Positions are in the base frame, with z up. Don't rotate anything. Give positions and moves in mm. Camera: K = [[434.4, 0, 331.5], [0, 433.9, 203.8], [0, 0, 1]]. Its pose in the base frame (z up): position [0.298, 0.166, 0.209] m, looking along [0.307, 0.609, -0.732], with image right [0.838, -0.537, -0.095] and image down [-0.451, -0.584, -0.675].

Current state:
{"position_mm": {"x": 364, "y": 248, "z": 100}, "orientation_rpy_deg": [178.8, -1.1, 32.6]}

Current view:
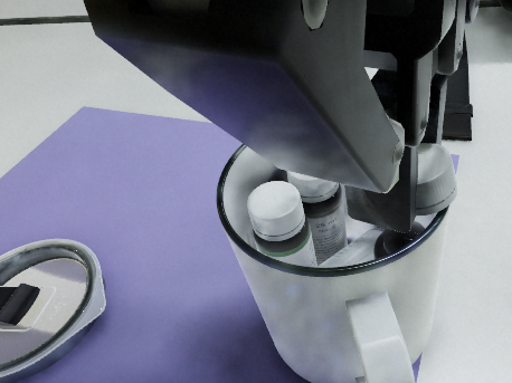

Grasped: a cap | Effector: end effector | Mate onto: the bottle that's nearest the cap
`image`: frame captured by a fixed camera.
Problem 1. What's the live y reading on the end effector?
248 mm

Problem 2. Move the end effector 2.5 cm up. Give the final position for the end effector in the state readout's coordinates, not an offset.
{"x": 364, "y": 248, "z": 125}

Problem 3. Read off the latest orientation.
[178.8, -1.1, 32.6]
